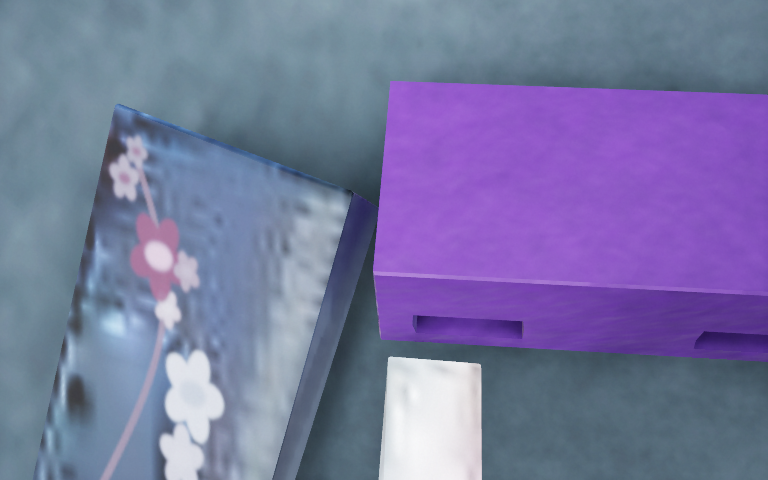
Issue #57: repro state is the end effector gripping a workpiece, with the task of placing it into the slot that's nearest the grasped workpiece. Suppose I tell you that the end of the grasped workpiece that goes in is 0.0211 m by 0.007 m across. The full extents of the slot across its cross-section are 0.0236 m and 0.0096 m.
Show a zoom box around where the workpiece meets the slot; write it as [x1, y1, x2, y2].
[250, 150, 580, 480]
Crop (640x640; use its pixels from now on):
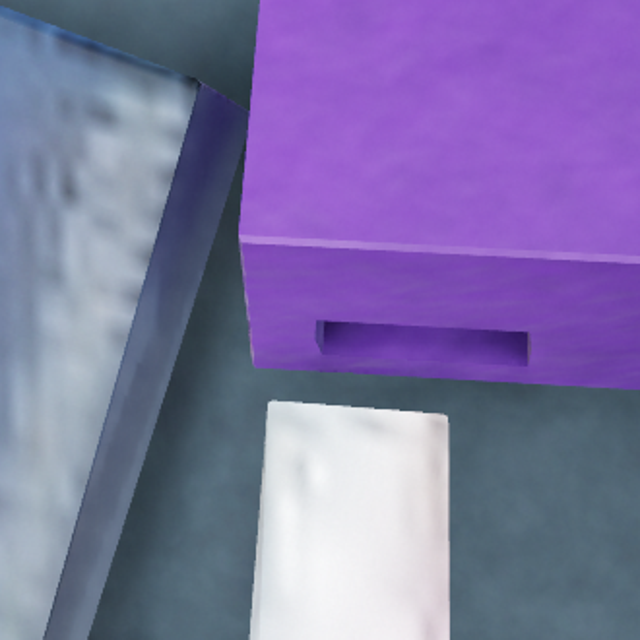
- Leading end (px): (357, 417)
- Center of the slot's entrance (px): (423, 343)
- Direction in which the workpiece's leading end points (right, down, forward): [0.07, -0.87, 0.48]
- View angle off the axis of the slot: 67°
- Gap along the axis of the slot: 6.8 mm
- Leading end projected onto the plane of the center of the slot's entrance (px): (359, 360)

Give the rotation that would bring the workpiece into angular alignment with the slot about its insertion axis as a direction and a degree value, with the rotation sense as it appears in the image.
anticlockwise 7 deg

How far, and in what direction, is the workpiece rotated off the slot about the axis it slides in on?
7 degrees clockwise

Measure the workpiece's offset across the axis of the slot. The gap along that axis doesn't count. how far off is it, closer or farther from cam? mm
farther, 5.6 mm

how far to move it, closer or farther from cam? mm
closer, 5.6 mm

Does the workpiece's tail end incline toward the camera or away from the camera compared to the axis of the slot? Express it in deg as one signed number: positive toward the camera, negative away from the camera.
1

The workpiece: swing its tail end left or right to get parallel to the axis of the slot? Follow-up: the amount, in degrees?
1° left
